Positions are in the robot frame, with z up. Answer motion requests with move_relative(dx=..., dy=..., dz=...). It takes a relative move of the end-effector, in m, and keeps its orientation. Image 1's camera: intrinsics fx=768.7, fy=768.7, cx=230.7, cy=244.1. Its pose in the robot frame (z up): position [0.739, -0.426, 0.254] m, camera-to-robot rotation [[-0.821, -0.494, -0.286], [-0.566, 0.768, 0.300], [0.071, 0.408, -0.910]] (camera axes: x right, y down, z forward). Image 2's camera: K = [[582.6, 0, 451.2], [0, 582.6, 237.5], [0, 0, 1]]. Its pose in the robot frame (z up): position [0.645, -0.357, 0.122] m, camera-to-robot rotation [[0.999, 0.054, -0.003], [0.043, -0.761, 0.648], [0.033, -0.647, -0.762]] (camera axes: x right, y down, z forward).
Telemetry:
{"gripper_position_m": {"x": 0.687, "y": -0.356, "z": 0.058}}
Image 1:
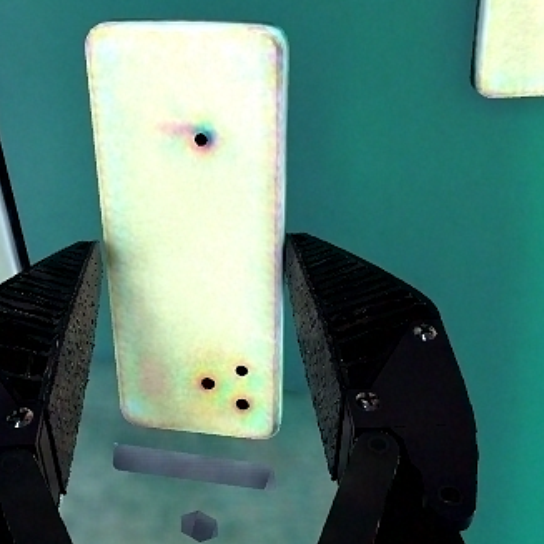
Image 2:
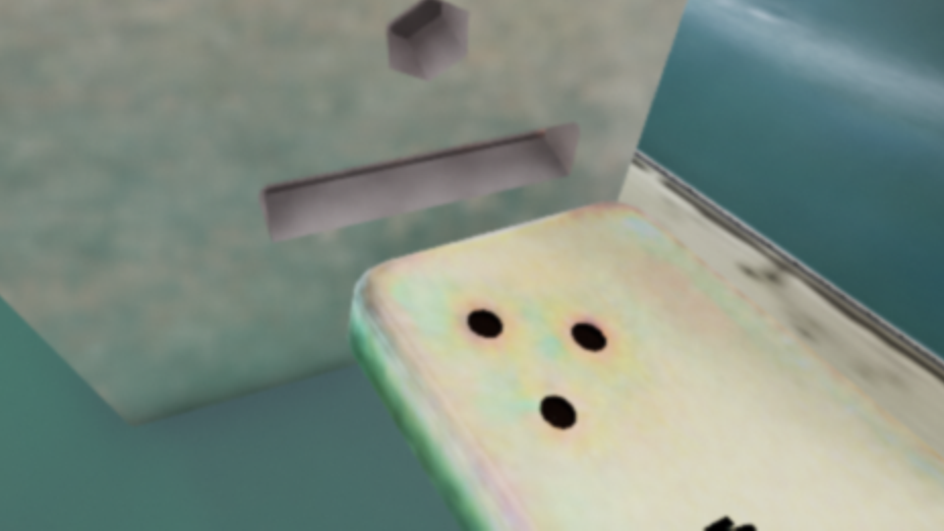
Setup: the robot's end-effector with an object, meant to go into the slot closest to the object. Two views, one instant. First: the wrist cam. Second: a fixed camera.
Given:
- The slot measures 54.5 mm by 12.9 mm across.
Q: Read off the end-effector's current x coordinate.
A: 0.687
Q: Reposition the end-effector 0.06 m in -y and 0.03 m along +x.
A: move_relative(dx=0.030, dy=-0.060, dz=0.000)
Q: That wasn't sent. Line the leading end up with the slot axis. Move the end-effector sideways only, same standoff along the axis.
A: move_relative(dx=-0.003, dy=-0.001, dz=-0.007)
